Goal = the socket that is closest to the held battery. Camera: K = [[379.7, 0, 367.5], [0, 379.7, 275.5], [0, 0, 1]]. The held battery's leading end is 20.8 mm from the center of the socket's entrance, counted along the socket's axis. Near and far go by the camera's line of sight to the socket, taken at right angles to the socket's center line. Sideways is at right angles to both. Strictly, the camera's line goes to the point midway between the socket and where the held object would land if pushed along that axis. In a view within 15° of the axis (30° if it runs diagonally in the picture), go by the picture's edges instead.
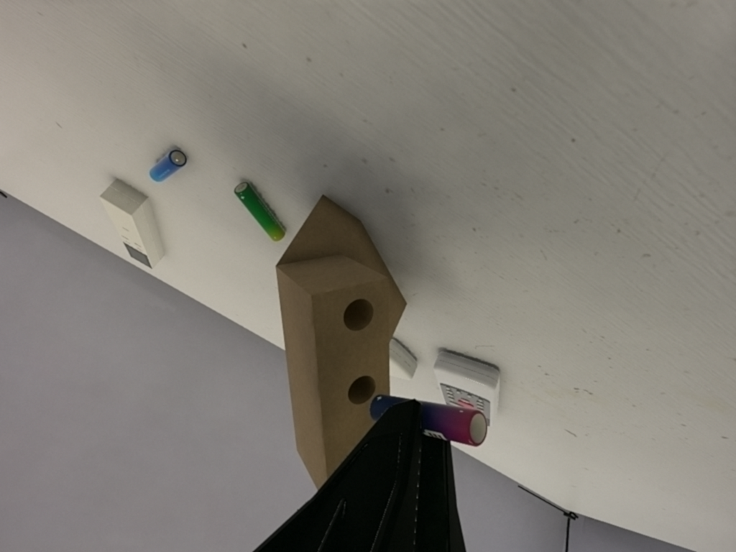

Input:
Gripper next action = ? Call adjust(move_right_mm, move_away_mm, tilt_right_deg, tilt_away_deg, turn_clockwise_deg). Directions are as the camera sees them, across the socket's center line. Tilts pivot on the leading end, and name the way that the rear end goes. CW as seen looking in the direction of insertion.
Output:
adjust(0.4, 7.8, -23, 10, 0)
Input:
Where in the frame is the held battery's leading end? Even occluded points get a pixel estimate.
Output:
[376, 407]
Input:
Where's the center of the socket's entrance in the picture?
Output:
[362, 390]
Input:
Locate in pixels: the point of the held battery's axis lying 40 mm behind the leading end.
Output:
[465, 425]
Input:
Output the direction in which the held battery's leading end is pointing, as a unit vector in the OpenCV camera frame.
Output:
[-0.64, 0.13, 0.75]
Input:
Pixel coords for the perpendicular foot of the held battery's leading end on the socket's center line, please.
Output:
[387, 417]
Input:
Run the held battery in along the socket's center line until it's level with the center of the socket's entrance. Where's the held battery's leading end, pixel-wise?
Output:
[351, 380]
